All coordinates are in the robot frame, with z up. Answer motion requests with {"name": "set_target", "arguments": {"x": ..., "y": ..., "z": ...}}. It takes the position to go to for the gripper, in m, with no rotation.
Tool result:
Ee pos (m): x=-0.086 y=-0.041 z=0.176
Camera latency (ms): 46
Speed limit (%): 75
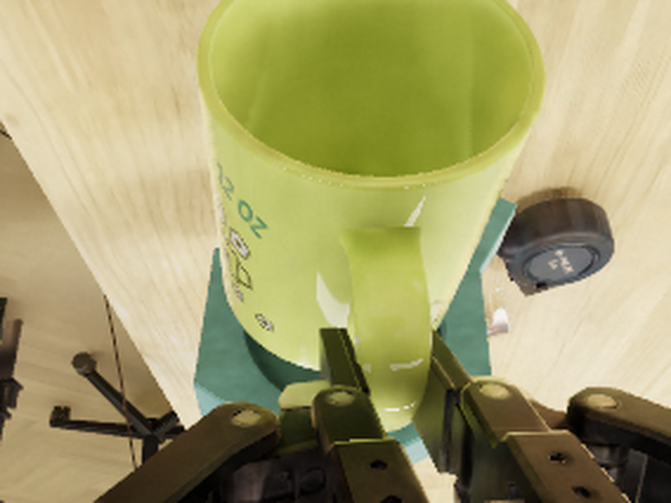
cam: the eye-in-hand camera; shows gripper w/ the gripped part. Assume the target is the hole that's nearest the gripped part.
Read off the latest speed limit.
75%
